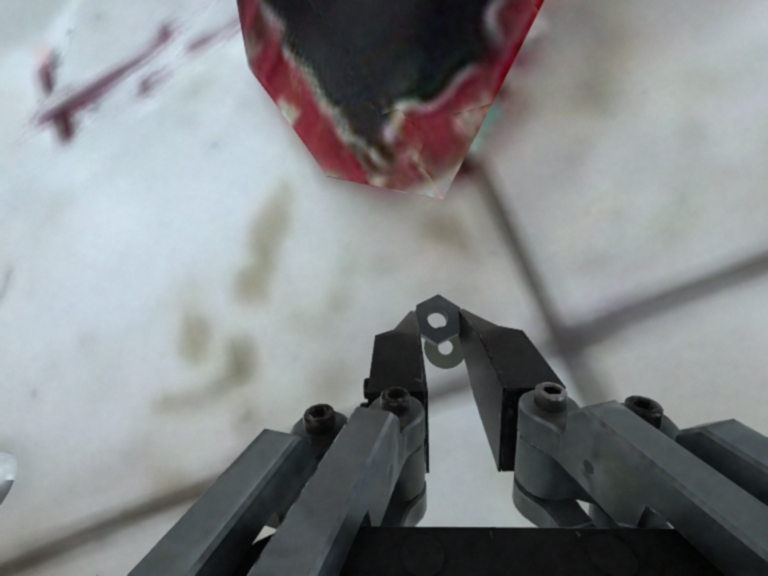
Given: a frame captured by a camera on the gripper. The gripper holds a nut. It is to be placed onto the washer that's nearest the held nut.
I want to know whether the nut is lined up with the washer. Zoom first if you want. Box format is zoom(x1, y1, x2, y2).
zoom(330, 250, 500, 420)
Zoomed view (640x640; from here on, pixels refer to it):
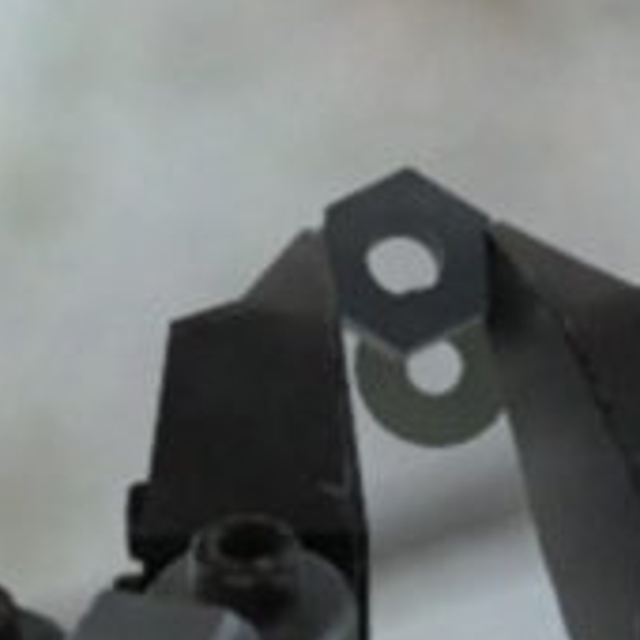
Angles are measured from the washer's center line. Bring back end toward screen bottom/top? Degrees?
Toward screen bottom, 9°
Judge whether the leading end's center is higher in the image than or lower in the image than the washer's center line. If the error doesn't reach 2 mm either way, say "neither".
higher
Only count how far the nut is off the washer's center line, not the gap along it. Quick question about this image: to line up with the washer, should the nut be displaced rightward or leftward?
It should be displaced rightward.
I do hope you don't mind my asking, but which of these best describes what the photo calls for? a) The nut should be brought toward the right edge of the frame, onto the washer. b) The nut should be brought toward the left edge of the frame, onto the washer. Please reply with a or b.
a
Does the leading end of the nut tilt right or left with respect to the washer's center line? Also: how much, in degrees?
8 degrees left
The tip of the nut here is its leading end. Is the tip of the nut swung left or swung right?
It's swung left.
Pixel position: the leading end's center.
(399, 274)
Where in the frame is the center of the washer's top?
(433, 366)
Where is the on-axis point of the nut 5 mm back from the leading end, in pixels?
(403, 262)
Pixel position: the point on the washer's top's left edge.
(353, 366)
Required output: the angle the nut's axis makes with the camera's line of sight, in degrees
13
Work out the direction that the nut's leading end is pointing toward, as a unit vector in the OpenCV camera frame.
[0.06, 0.30, 0.95]
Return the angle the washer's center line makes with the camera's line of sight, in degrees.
2
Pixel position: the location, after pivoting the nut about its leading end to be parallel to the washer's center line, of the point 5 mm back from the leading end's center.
(396, 271)
